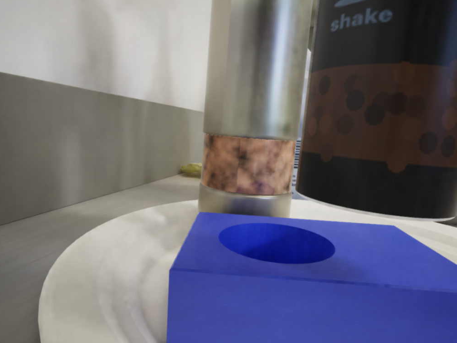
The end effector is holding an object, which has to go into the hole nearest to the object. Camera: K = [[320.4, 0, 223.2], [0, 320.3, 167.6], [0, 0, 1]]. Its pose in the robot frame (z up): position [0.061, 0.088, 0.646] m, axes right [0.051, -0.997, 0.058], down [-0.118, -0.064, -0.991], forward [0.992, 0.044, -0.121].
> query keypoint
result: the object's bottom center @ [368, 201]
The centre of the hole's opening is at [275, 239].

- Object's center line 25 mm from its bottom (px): [381, 109]
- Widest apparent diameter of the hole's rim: 117 px
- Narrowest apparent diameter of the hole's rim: 39 px
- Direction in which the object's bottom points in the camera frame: [-0.09, 0.99, 0.12]
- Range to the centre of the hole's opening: 12.3 cm
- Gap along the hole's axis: 22.3 mm
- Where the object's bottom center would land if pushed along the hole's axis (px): [359, 278]
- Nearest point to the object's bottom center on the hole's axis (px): [280, 180]
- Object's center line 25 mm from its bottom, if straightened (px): [379, 109]

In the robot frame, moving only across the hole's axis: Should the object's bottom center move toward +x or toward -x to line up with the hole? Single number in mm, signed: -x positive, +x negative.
-27.6

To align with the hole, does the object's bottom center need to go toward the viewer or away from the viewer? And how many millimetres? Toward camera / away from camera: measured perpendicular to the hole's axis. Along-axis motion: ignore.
21.6 mm away

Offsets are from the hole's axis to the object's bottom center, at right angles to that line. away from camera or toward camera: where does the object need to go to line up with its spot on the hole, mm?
away from camera, 21.6 mm

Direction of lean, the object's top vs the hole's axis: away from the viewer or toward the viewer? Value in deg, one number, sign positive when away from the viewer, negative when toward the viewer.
1

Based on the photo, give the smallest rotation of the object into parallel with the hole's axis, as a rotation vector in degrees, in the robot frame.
[-2, 0, 0]

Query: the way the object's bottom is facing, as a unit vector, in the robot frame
[-0.01, 0.03, -1.00]
